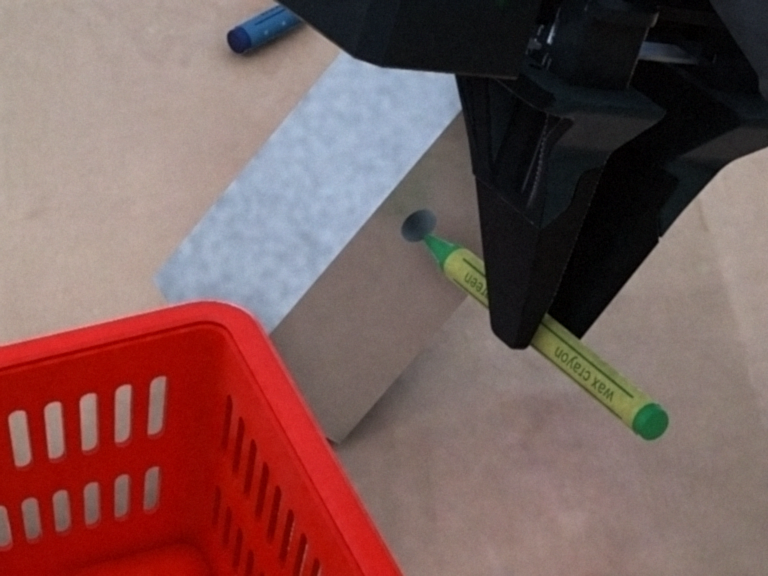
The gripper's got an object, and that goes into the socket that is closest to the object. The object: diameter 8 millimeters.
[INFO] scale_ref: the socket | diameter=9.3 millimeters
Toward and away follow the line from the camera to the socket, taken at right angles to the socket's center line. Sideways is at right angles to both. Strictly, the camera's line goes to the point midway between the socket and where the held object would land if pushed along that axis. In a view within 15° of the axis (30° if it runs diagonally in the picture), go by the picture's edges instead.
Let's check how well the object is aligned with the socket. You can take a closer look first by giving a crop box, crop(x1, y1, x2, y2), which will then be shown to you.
crop(350, 170, 510, 330)
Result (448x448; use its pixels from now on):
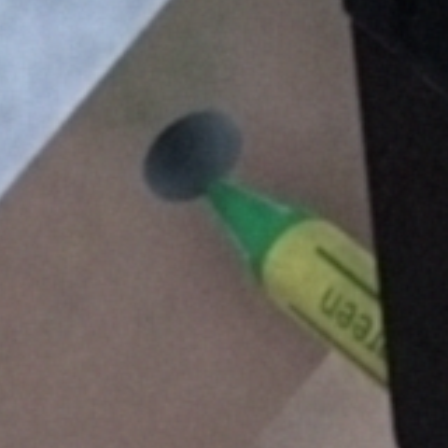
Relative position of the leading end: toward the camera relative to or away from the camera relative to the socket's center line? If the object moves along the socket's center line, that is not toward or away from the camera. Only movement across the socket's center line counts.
Away
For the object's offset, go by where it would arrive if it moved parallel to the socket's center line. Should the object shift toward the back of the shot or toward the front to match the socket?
Toward the front
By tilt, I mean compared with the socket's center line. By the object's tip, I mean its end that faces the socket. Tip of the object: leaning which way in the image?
Left
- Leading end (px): (213, 189)
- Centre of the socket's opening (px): (192, 156)
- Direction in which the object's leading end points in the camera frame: [-0.52, -0.45, 0.73]
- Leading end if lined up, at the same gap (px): (208, 176)
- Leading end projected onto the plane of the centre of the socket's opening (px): (198, 169)
